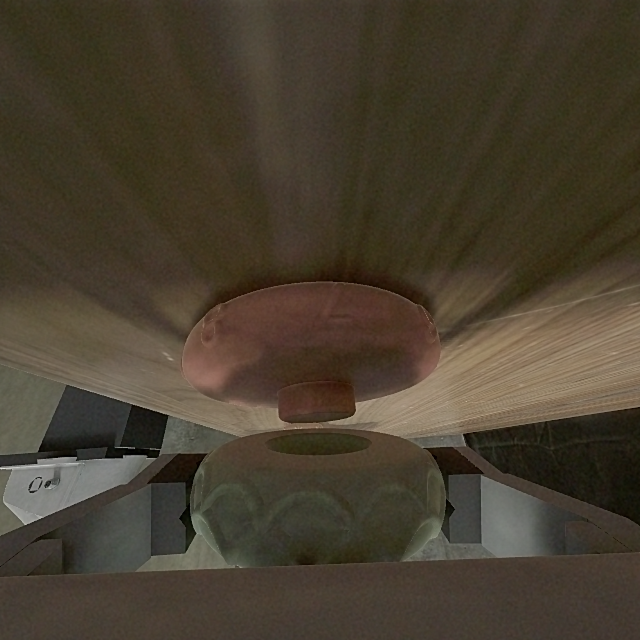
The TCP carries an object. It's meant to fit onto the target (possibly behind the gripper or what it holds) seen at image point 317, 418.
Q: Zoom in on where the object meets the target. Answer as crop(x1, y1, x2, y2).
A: crop(50, 260, 430, 640)
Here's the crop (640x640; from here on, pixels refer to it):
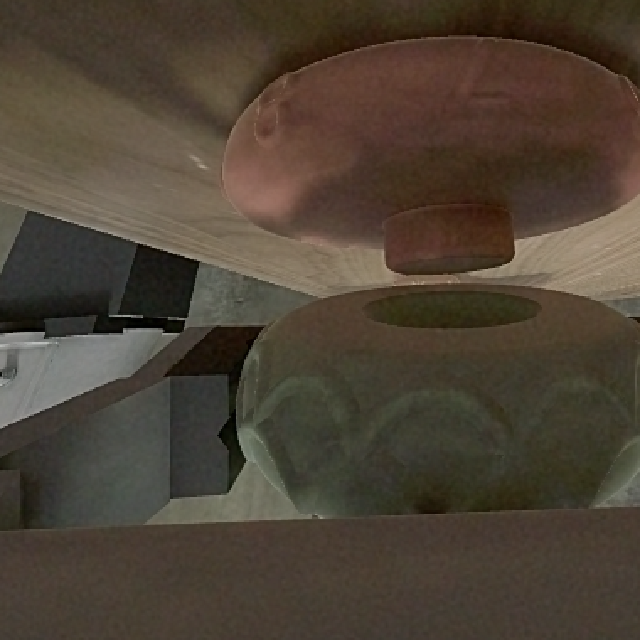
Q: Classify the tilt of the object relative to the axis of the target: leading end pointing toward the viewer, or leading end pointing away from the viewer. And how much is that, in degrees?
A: Toward, 13 degrees
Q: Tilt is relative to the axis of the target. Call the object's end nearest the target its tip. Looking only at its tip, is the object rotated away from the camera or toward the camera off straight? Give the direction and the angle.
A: Toward the camera, 13°
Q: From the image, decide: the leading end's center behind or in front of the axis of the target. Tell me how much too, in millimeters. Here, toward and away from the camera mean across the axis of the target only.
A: Can't tell exactly from this view: somewhere between 8.0 mm in front and 3.0 mm behind. A closer look or another angle would help.
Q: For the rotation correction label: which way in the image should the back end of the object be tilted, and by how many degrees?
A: Right, 3°
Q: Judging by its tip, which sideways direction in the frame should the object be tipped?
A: Left
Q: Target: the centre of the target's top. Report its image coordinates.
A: (451, 266)
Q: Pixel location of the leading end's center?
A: (451, 305)
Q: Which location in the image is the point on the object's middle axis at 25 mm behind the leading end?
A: (452, 472)
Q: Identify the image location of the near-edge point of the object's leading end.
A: (450, 365)
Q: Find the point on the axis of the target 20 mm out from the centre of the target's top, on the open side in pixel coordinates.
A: (458, 389)
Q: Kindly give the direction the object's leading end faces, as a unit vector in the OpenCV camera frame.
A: [-0.01, -0.96, 0.27]
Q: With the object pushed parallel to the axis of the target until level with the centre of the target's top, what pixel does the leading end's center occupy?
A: (449, 264)
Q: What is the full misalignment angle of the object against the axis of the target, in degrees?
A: 14 degrees
